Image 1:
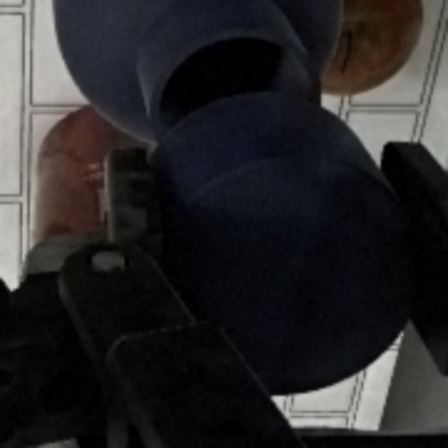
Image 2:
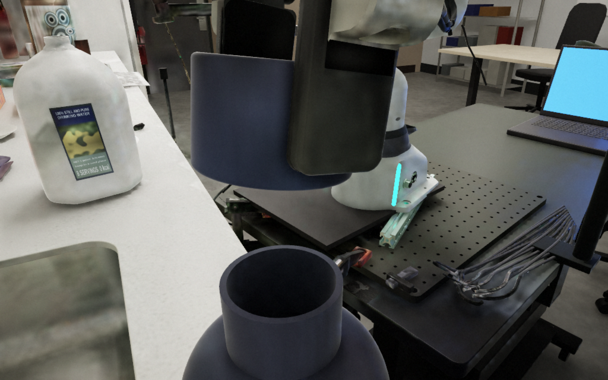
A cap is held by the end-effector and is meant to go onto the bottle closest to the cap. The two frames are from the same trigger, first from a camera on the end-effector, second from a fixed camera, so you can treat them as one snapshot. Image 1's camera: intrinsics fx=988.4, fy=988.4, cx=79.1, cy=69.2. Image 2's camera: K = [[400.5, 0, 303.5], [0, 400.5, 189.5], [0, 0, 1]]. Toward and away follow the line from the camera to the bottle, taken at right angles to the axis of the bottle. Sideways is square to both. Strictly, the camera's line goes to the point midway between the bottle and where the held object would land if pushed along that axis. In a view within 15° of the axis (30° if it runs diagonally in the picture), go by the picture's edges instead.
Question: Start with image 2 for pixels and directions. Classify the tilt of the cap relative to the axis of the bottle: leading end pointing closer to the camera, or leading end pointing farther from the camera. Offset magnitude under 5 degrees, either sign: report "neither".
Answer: Closer

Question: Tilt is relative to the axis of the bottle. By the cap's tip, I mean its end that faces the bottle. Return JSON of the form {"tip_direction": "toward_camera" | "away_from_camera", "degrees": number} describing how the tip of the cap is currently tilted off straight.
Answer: {"tip_direction": "toward_camera", "degrees": 7}

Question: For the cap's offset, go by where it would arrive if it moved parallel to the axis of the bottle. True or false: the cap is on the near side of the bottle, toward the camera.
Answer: False

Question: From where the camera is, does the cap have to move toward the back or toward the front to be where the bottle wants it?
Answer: front

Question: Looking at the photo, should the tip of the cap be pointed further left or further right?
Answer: It should be pointed further right.
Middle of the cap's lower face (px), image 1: [255, 201]
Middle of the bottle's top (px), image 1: [235, 106]
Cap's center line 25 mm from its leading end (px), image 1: [282, 275]
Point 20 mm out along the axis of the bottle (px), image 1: [257, 159]
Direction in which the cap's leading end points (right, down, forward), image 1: [0.00, -0.33, 0.94]
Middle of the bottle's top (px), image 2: [281, 278]
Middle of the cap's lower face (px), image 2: [272, 166]
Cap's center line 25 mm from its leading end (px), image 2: [279, 69]
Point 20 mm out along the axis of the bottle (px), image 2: [279, 219]
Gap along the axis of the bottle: 34.2 mm
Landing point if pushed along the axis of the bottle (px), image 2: [277, 271]
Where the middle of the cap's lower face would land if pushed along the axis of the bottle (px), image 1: [218, 105]

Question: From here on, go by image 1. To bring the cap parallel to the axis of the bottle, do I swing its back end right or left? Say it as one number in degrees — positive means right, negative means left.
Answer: 0
